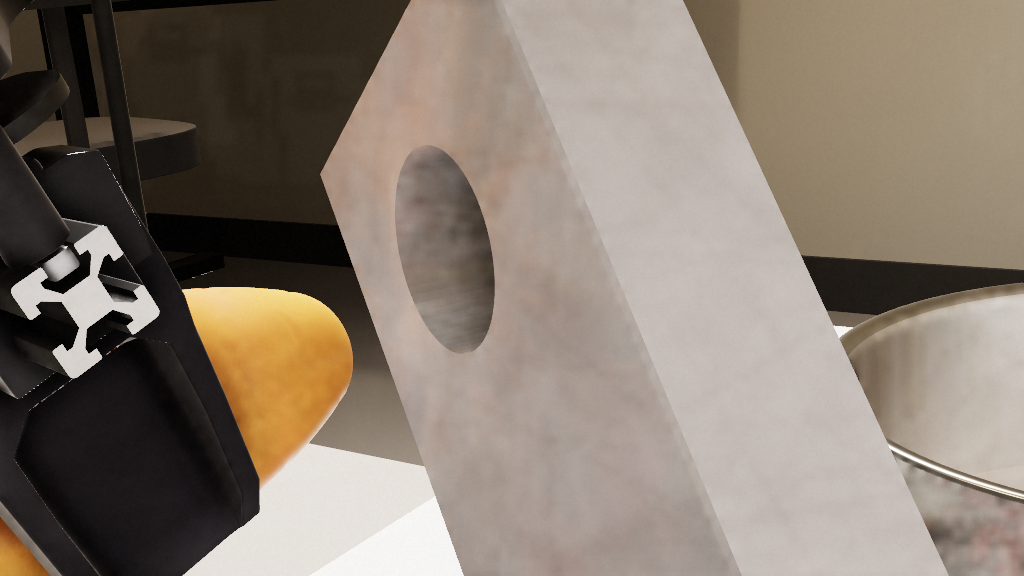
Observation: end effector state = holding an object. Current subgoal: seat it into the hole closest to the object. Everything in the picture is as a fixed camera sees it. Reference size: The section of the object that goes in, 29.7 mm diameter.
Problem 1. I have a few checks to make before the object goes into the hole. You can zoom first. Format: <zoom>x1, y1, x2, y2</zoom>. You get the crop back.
<zoom>140, 46, 670, 576</zoom>
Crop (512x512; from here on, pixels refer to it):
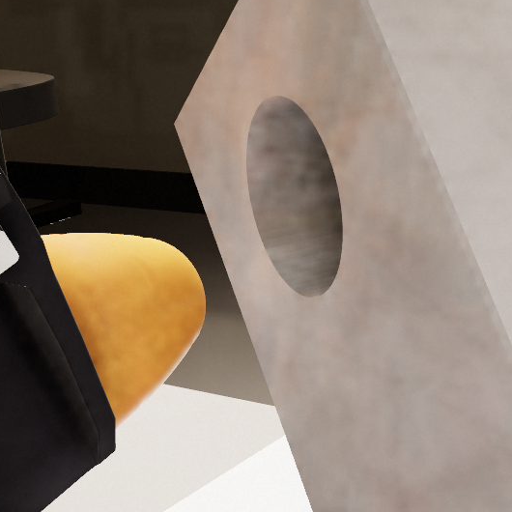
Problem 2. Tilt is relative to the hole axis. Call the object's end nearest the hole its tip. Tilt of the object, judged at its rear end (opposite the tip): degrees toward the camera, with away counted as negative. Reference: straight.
8°
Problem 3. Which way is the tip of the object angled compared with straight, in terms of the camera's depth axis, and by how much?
Away from the camera, 8°
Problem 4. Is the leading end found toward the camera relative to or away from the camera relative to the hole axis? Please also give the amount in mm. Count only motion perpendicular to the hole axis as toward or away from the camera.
Away, 10 mm
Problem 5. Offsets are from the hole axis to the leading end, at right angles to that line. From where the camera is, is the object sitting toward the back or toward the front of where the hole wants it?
back
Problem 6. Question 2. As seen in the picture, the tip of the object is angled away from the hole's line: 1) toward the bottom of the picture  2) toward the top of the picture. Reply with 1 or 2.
2
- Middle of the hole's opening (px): [291, 197]
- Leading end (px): [191, 280]
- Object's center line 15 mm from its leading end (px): [106, 318]
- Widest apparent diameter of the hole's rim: 205 px
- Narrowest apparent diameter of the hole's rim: 88 px
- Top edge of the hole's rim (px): [268, 97]
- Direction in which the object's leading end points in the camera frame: [0.74, -0.34, 0.58]
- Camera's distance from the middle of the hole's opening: 18.3 cm
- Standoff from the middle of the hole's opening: 15 mm
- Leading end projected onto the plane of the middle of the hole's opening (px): [278, 260]
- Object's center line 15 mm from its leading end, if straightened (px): [96, 303]
